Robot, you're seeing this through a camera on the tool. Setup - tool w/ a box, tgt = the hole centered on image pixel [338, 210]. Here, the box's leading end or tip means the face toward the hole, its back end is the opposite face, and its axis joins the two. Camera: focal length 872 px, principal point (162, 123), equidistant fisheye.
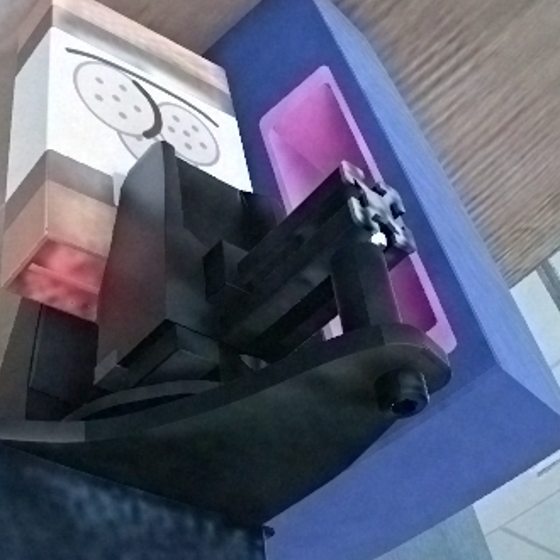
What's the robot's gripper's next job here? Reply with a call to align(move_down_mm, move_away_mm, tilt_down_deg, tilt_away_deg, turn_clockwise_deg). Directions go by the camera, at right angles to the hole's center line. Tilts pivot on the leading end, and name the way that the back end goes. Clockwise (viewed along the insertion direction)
align(-12.4, -12.3, -11, -1, -5)
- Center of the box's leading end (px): (227, 199)
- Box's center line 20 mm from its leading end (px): (147, 163)
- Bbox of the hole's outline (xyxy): [266, 79, 439, 386]
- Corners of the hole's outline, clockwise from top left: (266, 131), (327, 79), (439, 323), (349, 386)
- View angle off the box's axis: 59.4 degrees
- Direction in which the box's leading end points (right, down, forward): [0.82, 0.39, 0.42]
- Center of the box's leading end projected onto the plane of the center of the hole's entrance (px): (274, 234)
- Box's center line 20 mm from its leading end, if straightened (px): (158, 147)
